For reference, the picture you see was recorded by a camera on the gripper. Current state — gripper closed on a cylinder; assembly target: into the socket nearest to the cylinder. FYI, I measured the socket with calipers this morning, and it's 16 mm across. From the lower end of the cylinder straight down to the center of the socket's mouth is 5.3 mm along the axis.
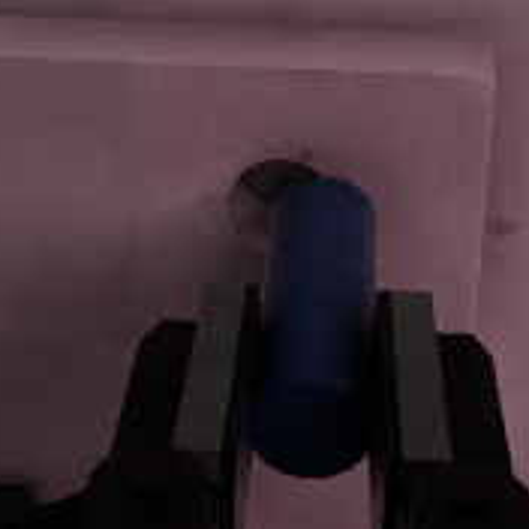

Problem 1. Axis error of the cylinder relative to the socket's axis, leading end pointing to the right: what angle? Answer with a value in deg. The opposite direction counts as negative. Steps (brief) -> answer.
Leading end at (324, 220)
30 mm back along its center line: (316, 338)
If it were straight, that would be at (316, 339)
The difference has a component of 0.3 px to the right
At about 7.81 px/mm, that's 0.3 / 7.81 = 0.0 mm
Its rear end leans asin(0.0 / 30) = 0° that way
Answer: 0
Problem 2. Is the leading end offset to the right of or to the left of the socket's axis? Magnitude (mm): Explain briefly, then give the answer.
Leading end at (324, 220), socket at (280, 208)
Gap along the axis ≈ 5.3 mm
Pushed straight in, it lands at (325, 202)
Its miss has a component of 44.5 px to the right
Scale that way ≈ 6.72 px/mm
Offset = 44.5 / 6.72 = 6.6 mm
Answer: 6.6 mm right
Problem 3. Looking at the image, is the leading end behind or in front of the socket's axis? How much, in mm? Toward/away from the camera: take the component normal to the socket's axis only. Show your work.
Leading end at (324, 220), socket at (280, 208)
Gap along the axis ≈ 5.3 mm
Pushed straight in, it lands at (325, 202)
Its miss has a component of 10.4 px toward the viewer
Scale that way ≈ 5.83 px/mm
Offset = 10.4 / 5.83 = 1.8 mm
Answer: 1.8 mm in front
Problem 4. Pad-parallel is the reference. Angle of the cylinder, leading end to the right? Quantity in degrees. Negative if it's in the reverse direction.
+1
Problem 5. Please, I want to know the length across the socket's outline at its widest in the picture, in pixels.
108
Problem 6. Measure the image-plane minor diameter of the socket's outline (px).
93
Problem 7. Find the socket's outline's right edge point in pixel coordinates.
(334, 213)
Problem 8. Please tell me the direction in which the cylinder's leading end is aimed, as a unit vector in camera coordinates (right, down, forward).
[0.04, -0.43, 0.90]
